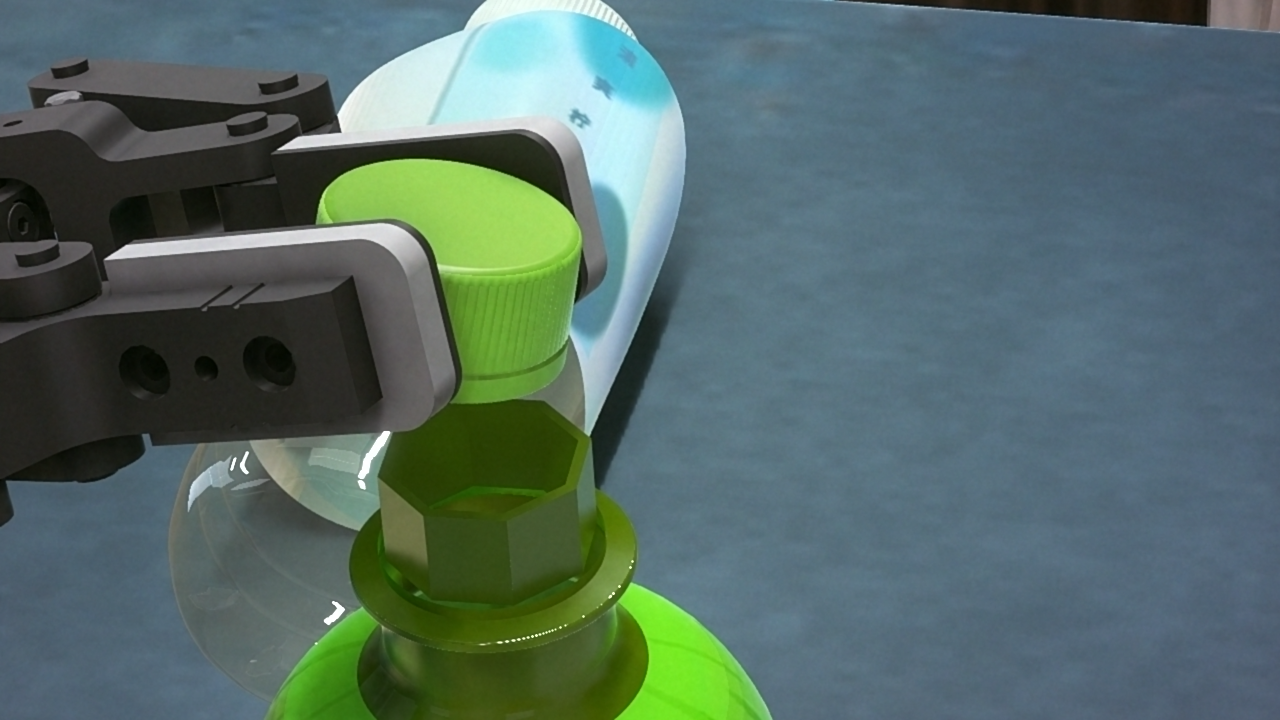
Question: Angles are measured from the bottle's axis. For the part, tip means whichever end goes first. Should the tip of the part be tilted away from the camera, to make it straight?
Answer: Yes

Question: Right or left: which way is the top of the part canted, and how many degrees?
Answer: Right, 13.0 degrees

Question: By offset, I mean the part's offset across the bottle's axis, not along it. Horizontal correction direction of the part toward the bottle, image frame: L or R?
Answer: R

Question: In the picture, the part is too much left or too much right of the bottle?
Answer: Too much left
